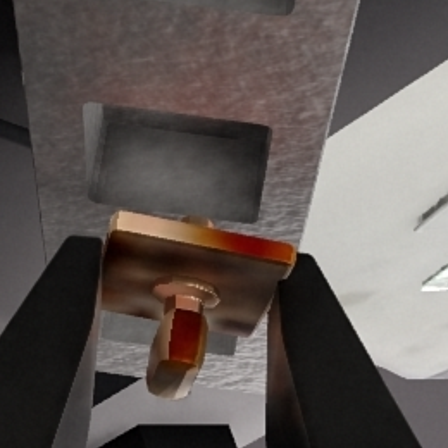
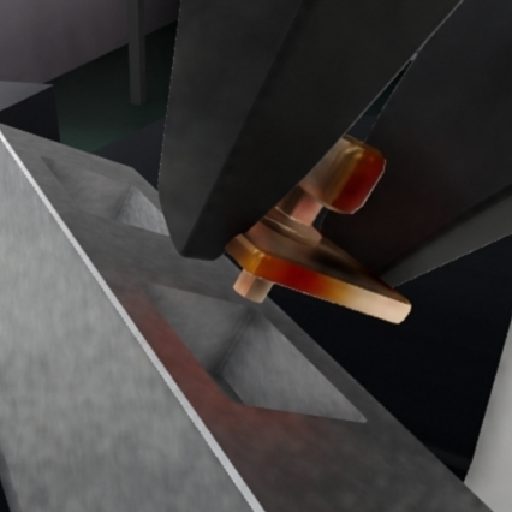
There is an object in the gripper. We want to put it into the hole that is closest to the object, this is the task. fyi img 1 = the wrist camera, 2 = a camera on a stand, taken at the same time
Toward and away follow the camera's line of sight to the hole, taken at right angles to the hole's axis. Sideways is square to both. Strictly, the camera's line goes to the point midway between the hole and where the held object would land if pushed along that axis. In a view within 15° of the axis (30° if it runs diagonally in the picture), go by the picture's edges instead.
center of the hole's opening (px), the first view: (174, 166)
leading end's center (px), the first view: (196, 222)
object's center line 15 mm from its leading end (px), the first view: (177, 348)
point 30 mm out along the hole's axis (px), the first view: (136, 419)
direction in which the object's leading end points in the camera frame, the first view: [0.15, -0.84, 0.53]
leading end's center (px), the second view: (247, 294)
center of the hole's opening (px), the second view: (245, 347)
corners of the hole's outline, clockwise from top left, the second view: (134, 278), (256, 308), (371, 423), (230, 402)
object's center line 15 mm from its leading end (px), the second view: (320, 169)
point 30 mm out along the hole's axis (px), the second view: (395, 98)
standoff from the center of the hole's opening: 6.3 mm
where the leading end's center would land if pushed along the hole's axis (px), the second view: (221, 339)
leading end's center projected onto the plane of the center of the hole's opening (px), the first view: (203, 173)

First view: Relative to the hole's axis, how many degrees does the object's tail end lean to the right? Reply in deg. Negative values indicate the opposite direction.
-1

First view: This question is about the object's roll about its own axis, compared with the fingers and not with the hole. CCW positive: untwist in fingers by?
+6°

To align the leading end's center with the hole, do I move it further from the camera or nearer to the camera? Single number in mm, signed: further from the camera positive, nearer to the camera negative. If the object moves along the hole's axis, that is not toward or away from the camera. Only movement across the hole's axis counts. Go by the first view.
-0.6

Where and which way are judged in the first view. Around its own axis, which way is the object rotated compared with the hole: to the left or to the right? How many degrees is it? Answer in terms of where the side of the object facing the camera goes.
right, 7 degrees

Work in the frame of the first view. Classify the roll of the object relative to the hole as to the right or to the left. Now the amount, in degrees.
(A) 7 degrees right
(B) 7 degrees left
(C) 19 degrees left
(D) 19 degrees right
A

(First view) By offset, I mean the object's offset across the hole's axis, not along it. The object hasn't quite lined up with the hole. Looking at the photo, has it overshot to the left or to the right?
It has overshot to the right.

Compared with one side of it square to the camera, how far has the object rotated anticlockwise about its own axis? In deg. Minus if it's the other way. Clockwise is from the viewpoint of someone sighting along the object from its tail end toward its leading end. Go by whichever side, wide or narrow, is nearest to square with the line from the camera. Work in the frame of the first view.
-5
